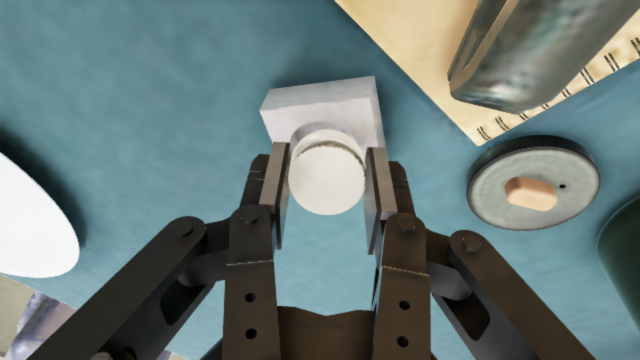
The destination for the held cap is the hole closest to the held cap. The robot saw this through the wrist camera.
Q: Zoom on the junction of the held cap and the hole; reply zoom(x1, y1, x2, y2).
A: zoom(240, 40, 440, 240)
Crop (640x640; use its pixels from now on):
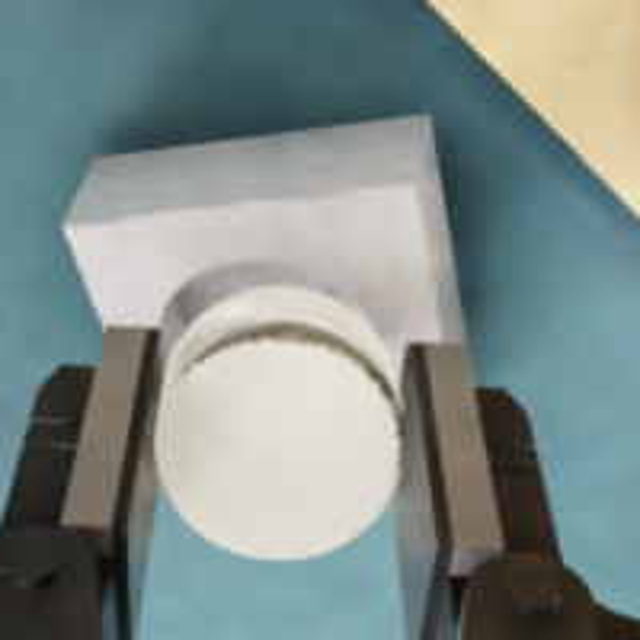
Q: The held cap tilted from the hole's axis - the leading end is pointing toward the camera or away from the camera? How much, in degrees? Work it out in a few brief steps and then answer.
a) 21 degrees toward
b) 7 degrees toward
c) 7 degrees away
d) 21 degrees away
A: Leading end at (279, 394)
10 mm back along its center line: (279, 424)
If it were straight, that would be at (266, 446)
The difference has a component of 20.7 px toward the camera
At about 5.69 px/mm, that's 20.7 / 5.69 = 3.6 mm
Its tail end leans asin(3.6 / 10) = 21° that way, so its leading end points away from the camera
So: d
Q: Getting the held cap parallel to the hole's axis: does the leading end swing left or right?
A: right
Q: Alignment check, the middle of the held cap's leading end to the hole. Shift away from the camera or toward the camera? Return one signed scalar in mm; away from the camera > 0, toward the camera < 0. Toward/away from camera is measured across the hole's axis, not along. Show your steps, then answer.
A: Leading end at (279, 394), hole at (269, 353)
Gap along the axis ≈ 17.5 mm
Pushed straight in, it lands at (299, 313)
Its miss has a component of 46.3 px toward the camera
Scale that way ≈ 5.34 px/mm
Offset = 46.3 / 5.34 = 8.7 mm
So: +8.7
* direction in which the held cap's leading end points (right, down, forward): [0.01, -0.41, 0.91]
